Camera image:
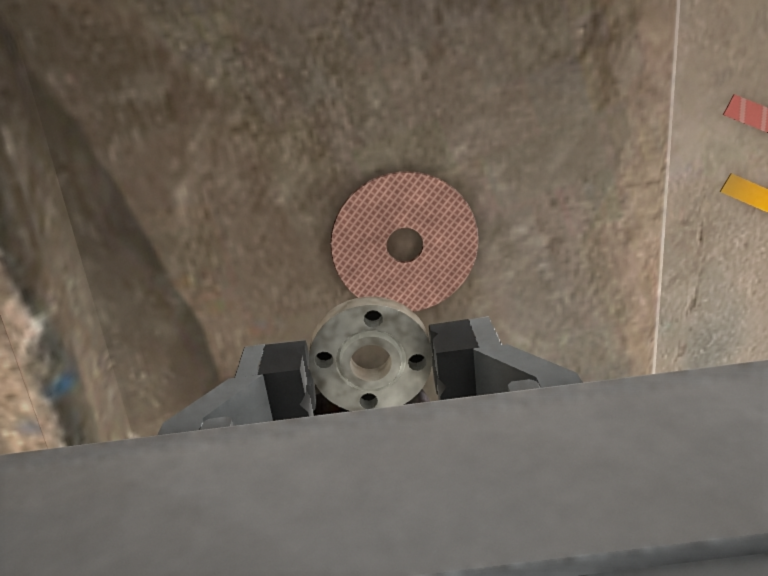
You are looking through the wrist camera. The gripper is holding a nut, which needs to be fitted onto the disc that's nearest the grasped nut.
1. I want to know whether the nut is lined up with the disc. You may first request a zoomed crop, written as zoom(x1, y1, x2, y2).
zoom(80, 10, 520, 450)
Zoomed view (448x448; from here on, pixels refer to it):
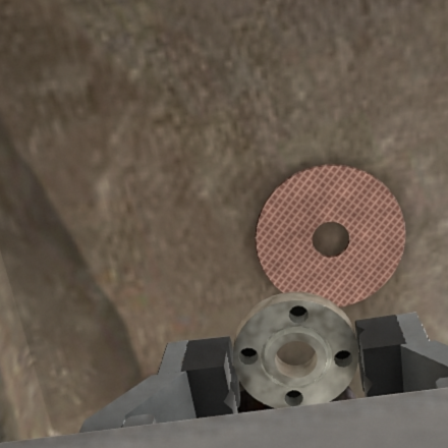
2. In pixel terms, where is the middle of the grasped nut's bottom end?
[295, 347]
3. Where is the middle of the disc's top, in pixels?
[330, 239]
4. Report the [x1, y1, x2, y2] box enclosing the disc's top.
[255, 165, 405, 308]
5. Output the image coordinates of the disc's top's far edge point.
[340, 307]
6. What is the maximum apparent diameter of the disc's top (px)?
152 px
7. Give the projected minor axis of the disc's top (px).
142 px
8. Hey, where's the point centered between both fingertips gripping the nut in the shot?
[295, 350]
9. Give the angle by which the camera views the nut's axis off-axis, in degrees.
28°
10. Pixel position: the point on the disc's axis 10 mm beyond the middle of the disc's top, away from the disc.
[332, 247]
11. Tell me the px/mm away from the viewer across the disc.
2.2
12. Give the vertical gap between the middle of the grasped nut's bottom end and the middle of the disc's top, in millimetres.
124.1 mm
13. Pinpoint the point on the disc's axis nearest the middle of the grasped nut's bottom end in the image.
[368, 398]
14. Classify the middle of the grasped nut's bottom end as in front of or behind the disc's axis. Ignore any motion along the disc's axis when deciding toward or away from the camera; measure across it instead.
in front
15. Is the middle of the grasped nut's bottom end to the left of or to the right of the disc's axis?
left
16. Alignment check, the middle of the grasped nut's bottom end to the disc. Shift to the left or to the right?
right
